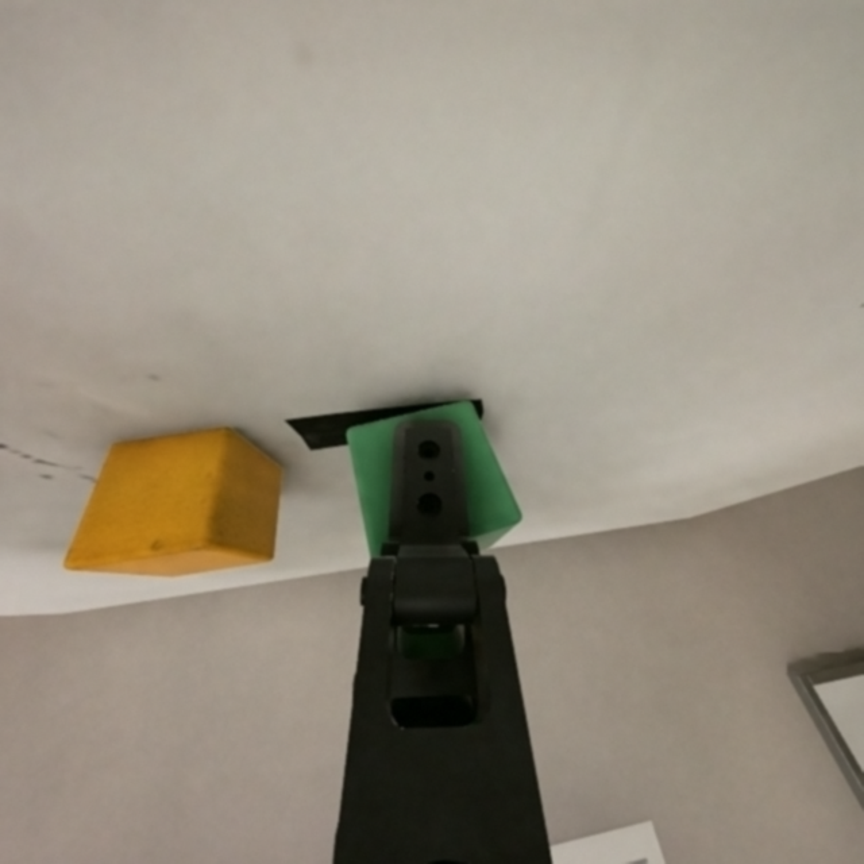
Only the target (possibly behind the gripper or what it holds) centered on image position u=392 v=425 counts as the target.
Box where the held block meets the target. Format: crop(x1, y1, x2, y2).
crop(230, 170, 690, 630)
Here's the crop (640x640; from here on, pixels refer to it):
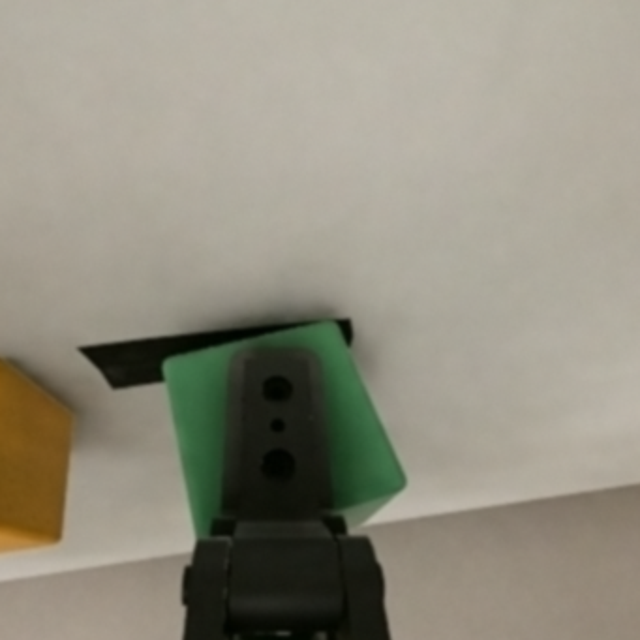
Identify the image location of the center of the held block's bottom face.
(253, 377)
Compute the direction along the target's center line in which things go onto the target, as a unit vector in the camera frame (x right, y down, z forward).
[-0.14, -0.87, 0.48]
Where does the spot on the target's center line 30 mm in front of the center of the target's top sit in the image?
(234, 440)
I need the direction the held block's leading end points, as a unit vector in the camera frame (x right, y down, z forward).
[-0.29, -0.83, 0.47]
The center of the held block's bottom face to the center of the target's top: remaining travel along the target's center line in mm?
12.6 mm
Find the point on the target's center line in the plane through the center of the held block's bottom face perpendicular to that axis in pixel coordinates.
(230, 388)
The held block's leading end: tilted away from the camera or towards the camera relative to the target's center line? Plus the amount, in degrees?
Away, 1°
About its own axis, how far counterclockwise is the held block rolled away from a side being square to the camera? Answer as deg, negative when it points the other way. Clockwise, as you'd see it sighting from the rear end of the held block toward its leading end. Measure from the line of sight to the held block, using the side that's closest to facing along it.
-7
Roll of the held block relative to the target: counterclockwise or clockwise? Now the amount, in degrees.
Clockwise, 1°
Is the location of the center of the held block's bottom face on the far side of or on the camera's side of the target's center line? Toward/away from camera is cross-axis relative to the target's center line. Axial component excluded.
Camera's side
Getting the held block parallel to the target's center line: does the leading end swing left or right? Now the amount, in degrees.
Right, 9°
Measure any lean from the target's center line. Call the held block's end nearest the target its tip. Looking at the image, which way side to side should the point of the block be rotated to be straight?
Right
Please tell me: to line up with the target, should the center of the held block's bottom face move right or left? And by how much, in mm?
Left, 7.6 mm
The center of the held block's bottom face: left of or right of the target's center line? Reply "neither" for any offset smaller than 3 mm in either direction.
Right
